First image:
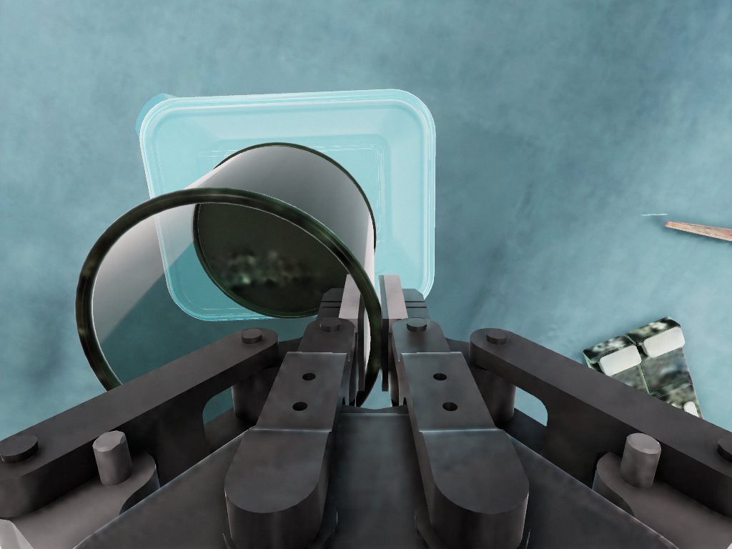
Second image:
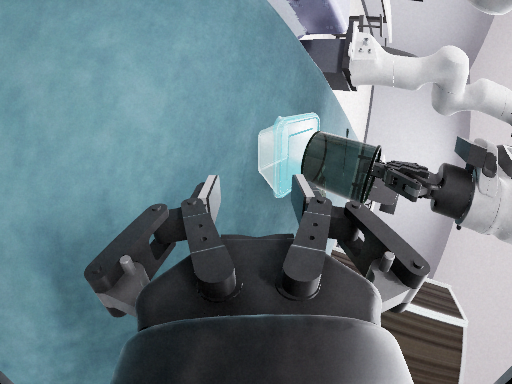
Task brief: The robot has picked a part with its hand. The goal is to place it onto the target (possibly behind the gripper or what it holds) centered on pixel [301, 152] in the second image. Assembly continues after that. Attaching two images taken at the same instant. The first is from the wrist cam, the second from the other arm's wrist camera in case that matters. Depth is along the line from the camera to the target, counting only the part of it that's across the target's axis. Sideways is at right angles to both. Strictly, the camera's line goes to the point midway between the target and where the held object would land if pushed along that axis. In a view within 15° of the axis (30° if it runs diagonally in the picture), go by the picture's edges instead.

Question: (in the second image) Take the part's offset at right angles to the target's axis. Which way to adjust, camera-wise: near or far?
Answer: Far.
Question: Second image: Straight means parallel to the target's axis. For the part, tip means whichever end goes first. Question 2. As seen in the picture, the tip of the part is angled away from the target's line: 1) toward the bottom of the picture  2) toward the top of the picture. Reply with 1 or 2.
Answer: 2
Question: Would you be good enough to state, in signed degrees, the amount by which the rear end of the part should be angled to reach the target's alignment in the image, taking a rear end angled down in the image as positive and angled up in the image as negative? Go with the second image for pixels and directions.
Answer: -4°
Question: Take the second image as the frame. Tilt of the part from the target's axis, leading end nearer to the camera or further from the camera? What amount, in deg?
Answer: further, 1°
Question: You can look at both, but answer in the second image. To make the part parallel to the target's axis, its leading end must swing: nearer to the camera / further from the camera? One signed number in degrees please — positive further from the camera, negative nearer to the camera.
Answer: -1
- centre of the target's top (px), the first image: [294, 216]
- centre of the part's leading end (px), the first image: [285, 235]
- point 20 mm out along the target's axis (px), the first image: [289, 226]
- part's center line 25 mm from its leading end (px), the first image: [274, 254]
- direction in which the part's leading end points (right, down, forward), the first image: [0.02, -0.40, 0.92]
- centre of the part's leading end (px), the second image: [313, 157]
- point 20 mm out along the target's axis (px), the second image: [313, 154]
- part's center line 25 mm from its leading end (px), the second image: [328, 162]
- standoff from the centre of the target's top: 21.8 mm
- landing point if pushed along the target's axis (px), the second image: [301, 155]
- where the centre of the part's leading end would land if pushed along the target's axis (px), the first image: [290, 224]
